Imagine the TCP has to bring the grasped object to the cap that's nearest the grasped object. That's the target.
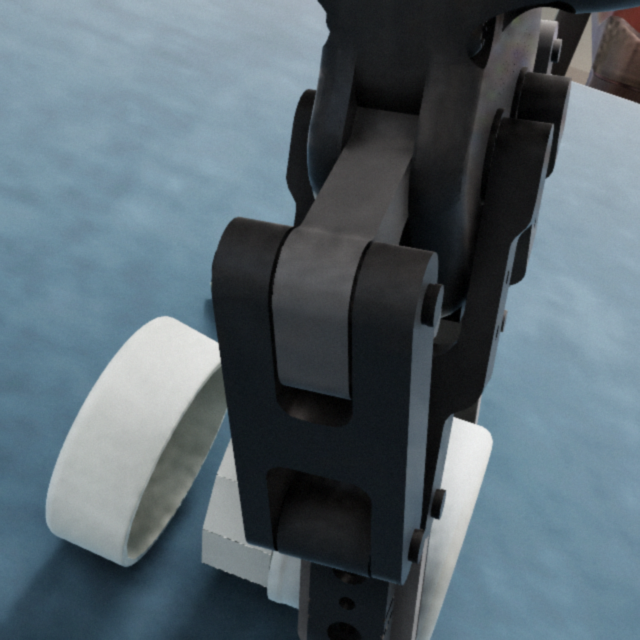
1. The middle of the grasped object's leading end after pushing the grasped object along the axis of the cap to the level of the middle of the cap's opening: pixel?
x=194, y=438
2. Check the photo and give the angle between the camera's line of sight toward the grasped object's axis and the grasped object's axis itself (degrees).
78
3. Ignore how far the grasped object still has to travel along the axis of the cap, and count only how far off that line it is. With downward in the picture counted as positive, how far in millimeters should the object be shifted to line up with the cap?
+4.8 mm
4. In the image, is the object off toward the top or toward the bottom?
Top
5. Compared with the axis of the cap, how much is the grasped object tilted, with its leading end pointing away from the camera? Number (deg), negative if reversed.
5
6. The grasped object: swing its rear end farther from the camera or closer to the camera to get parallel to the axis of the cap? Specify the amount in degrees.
5° farther
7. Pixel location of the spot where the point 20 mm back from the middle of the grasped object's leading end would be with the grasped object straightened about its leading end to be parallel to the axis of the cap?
x=327, y=505
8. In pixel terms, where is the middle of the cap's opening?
x=184, y=458
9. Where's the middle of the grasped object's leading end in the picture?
x=246, y=464
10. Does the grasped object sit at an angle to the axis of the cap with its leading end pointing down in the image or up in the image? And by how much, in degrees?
7° down
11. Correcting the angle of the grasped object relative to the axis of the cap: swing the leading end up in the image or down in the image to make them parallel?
Up
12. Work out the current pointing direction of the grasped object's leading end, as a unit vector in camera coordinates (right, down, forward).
[-0.93, -0.31, 0.18]
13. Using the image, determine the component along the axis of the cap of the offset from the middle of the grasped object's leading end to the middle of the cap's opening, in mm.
12.9
